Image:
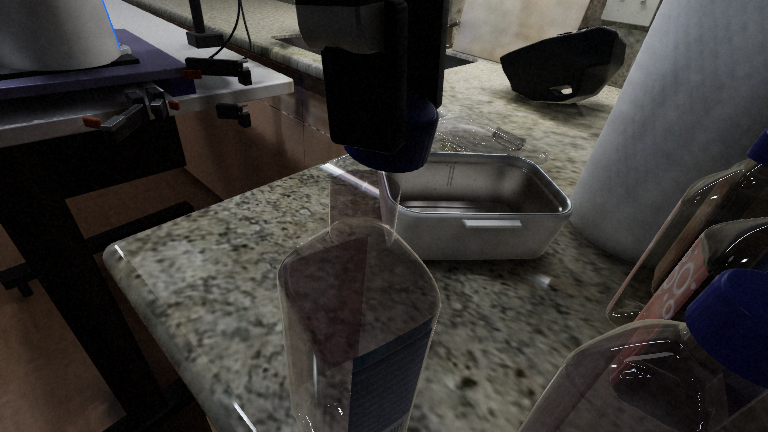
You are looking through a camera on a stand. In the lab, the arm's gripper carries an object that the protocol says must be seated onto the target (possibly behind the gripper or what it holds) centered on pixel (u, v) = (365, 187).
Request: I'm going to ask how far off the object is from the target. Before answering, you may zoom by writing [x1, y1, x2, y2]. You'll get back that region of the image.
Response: [290, 90, 450, 250]
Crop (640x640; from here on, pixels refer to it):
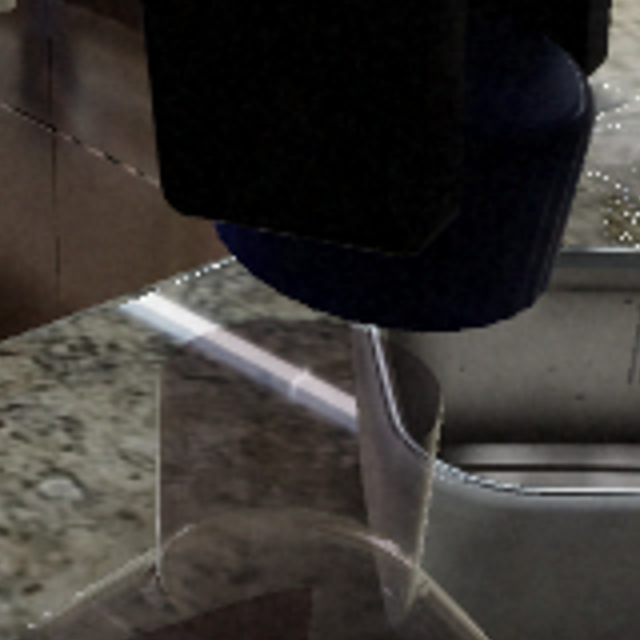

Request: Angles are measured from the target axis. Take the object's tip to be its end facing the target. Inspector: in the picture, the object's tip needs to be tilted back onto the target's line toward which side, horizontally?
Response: Right

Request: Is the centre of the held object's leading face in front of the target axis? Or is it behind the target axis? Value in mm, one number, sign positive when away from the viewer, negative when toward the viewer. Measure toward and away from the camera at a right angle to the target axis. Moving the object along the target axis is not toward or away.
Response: 7.5

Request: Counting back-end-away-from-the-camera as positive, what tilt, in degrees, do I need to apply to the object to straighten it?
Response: 5 degrees

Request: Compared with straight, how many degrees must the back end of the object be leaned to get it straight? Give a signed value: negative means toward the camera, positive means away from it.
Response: +5°

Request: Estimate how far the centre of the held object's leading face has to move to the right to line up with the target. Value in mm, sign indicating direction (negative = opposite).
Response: -6.0

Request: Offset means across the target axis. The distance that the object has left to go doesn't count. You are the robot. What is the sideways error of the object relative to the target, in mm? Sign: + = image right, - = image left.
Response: +6.0 mm
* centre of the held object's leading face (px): [384, 229]
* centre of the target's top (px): [302, 388]
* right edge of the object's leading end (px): [553, 259]
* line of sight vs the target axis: 58°
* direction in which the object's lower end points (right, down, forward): [-0.18, 0.73, 0.65]
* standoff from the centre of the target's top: 12.6 mm
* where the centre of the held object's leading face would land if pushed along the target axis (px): [371, 352]
